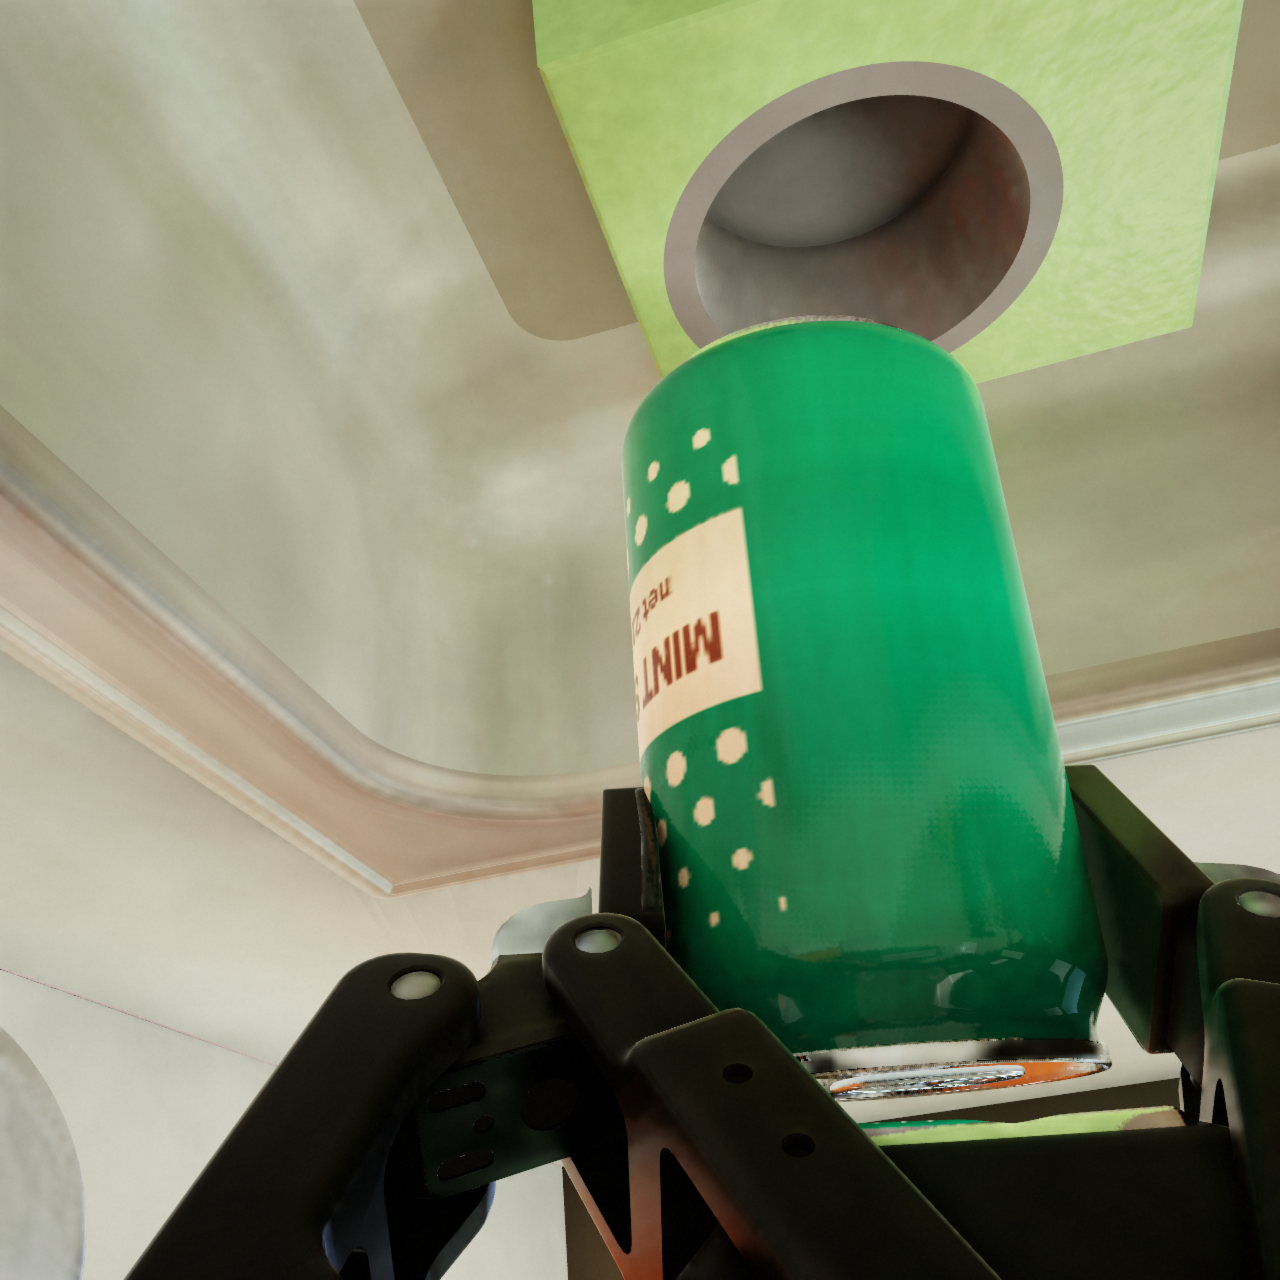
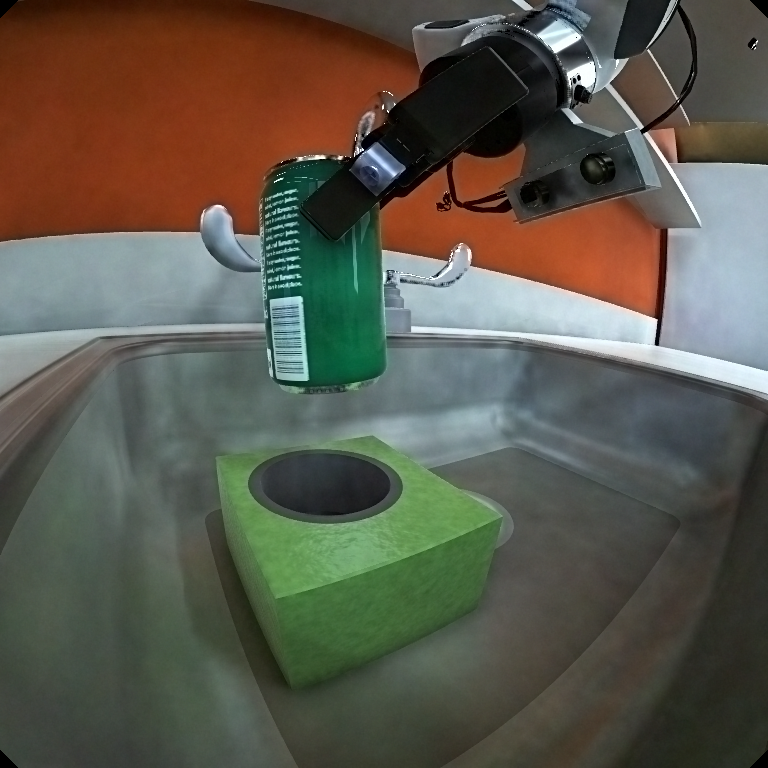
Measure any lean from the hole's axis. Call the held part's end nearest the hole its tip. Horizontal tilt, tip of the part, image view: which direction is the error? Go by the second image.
Right

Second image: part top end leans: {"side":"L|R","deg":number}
{"side":"L","deg":7}

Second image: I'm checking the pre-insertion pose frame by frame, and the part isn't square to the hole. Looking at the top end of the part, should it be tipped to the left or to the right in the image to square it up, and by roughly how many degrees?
To the right, about 7°

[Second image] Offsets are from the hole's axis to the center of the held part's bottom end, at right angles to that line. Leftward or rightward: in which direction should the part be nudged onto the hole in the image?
Leftward

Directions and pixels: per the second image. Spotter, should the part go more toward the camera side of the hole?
Yes
